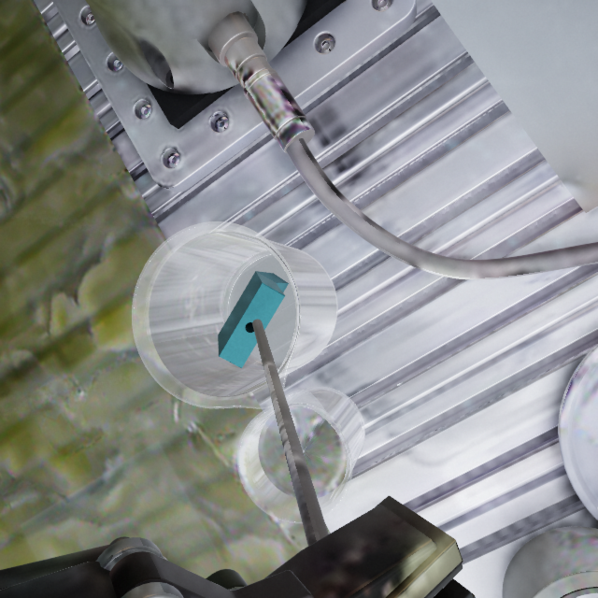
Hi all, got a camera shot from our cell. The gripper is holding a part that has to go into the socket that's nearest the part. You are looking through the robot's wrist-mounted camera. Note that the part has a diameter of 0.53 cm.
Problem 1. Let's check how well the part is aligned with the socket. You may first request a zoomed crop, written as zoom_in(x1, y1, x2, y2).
zoom_in(220, 250, 320, 350)
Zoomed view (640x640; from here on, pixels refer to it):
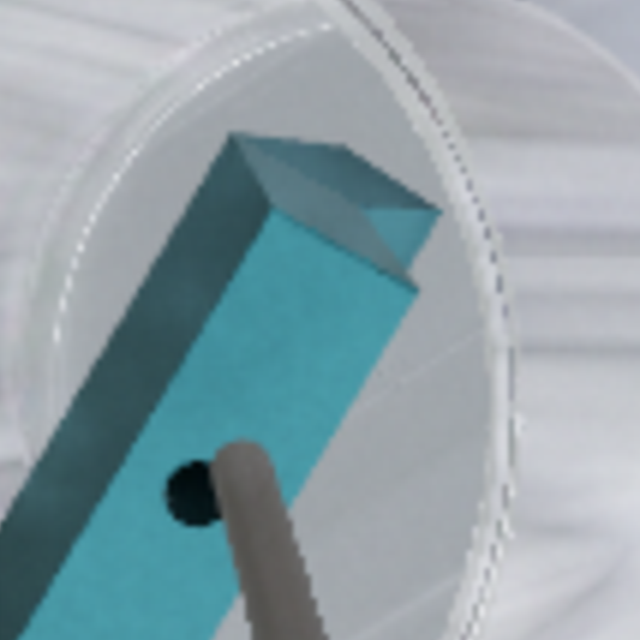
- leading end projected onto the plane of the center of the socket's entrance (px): (228, 430)
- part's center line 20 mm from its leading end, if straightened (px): (259, 518)
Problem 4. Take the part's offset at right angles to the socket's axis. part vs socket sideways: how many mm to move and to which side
3 mm, left
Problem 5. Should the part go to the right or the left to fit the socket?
It should go to the left.
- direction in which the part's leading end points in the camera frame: [-0.16, -0.24, 0.96]
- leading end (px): (239, 461)
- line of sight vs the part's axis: 17°
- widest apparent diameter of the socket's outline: 70 px
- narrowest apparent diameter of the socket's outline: 66 px
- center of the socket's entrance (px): (198, 493)
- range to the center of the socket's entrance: 30.4 cm
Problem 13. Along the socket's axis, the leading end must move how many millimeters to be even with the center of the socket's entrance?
Can't tell exactly from nearly end-on: probably 8 to 39 mm. A side view would settle it.
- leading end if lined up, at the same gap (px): (208, 527)
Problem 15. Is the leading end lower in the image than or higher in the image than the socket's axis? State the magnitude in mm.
6 mm higher
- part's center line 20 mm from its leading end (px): (259, 532)
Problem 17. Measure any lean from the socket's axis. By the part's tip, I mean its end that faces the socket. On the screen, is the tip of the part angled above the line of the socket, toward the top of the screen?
Yes
